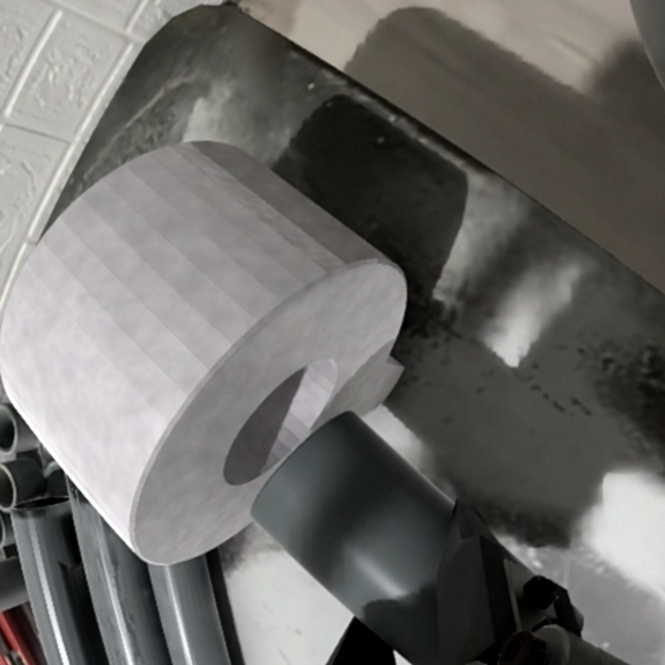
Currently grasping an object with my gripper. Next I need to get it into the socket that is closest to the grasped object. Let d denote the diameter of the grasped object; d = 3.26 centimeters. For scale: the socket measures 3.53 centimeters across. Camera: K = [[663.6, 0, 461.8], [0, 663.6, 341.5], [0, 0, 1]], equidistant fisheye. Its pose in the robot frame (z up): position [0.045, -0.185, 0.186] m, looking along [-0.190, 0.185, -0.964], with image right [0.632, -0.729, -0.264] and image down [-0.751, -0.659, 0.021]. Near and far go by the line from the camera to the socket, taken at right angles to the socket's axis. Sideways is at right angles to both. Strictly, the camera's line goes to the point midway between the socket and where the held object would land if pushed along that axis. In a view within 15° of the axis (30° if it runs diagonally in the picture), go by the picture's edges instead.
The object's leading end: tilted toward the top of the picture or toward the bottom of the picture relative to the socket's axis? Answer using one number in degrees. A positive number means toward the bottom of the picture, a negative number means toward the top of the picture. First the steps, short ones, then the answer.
Leading end at (301, 463)
30 mm back along its center line: (402, 557)
If it were straight, that would be at (406, 553)
The difference has a component of 5.8 px toward the bottom of the picture
At about 4.62 px/mm, that's 5.8 / 4.62 = 1.3 mm
Its tail end leans asin(1.3 / 30) = 2° that way, so its leading end points toward the top of the picture
=> -2
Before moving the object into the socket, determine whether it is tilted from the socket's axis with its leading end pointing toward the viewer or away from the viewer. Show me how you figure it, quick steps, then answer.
If it were straight, the object would be seen about 74° from end-on
It's seen about 79° from end-on
Its tail end leans 79 - 74 = 5° away from the viewer, so its leading end points toward the viewer
=> toward
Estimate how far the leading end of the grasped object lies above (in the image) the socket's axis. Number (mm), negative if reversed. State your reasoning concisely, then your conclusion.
Leading end at (301, 463), socket at (282, 424)
Gap along the axis ≈ 7.9 mm
Pushed straight in, it lands at (276, 441)
Its miss has a component of 16.6 px toward the bottom of the picture
Scale that way ≈ 4.5 px/mm
Offset = 16.6 / 4.5 = 3.7 mm
=> -3.7
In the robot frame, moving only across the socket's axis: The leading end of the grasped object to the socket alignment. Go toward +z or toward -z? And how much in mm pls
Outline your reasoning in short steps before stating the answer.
Move toward the bottom of the picture ≈ -3.7 mm, along [-0.89, -0.07, 0.45]
Move away from the viewer ≈ -4.7 mm, along [-0.45, -0.04, -0.89]
z: -3.7 × 0.45 + -4.7 × -0.89 = 2.5 mm
=> 2.5 mm +z
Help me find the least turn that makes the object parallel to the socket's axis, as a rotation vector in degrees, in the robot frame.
[-3, 0, 4]
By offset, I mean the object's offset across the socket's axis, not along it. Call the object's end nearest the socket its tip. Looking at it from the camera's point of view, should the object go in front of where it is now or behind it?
front
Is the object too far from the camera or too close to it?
Too far from the camera, by 4.7 mm.
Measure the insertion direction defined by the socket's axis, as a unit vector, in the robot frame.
[-0.08, 1.00, 0.00]
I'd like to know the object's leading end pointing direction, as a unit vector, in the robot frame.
[0.00, 1.00, 0.06]
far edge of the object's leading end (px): (311, 471)
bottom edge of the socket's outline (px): (229, 484)
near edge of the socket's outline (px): (261, 403)
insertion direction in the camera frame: [-0.78, -0.60, 0.20]
